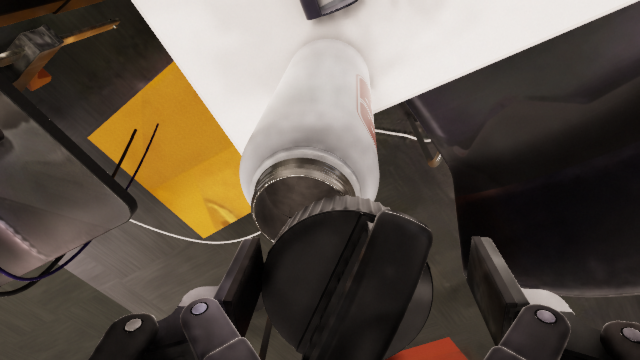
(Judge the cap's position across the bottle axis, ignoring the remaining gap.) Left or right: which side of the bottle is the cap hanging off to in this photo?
right

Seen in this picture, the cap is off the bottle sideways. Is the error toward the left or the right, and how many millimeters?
Toward the right, 25.0 mm

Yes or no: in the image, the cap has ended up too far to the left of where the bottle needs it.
No

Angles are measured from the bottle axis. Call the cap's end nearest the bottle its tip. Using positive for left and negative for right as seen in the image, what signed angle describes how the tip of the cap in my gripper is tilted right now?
-3°

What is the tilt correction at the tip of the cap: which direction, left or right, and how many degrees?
Left, 3°

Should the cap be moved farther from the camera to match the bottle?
Yes

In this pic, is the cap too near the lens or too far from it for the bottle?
Too near

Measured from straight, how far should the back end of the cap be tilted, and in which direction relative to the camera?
22°, away from the camera
